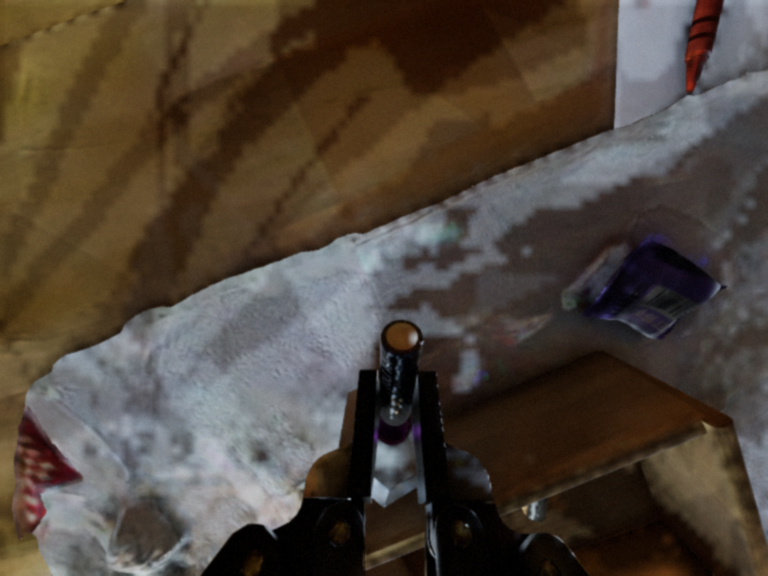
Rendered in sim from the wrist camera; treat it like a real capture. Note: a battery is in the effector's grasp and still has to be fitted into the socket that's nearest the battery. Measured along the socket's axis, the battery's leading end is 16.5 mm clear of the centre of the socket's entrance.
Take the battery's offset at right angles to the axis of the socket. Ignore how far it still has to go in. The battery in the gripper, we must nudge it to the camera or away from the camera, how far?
Away from the camera, 1.8 mm.

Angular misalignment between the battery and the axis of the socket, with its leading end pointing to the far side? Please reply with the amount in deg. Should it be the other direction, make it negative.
1

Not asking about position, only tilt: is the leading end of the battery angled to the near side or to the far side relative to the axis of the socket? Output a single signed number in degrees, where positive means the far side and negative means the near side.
1
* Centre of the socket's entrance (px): [391, 422]
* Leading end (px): [394, 410]
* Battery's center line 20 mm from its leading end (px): [398, 386]
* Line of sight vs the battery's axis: 24 degrees
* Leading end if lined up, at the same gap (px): [394, 406]
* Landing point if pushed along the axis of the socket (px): [391, 426]
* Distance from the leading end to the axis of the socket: 1.8 mm
